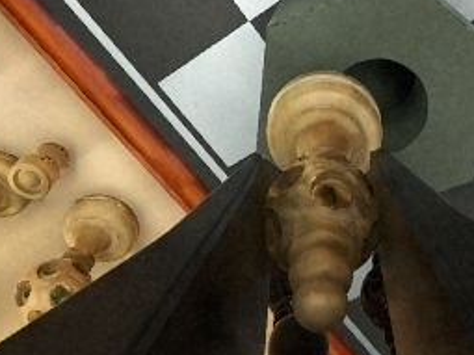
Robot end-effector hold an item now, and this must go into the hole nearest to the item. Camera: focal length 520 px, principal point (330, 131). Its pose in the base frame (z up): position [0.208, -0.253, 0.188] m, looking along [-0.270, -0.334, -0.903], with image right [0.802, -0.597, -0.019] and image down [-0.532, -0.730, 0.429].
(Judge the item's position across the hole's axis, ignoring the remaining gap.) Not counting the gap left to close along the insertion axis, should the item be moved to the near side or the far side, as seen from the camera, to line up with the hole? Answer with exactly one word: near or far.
far
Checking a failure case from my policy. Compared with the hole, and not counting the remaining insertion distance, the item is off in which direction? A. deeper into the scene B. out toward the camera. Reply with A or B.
B
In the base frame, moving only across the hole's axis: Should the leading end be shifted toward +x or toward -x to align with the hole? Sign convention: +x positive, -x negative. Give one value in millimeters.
9.4
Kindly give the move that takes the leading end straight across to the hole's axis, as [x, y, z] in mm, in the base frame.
[9.4, -10.8, 0.0]
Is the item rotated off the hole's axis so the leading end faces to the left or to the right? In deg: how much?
Left, 1 degree
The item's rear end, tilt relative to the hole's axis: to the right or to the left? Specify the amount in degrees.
Right, 1 degree
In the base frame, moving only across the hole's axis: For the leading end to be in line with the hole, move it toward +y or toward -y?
-y
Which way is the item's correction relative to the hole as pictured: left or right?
Right
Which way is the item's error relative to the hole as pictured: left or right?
Left
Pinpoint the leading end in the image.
(325, 122)
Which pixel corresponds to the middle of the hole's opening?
(376, 109)
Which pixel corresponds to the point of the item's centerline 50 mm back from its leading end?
(319, 247)
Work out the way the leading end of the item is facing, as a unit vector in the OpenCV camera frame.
[0.01, -0.43, 0.90]
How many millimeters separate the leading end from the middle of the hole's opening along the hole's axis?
15.9 mm
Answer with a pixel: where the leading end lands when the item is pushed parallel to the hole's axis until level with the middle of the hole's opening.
(327, 99)
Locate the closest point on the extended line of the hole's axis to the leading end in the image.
(380, 134)
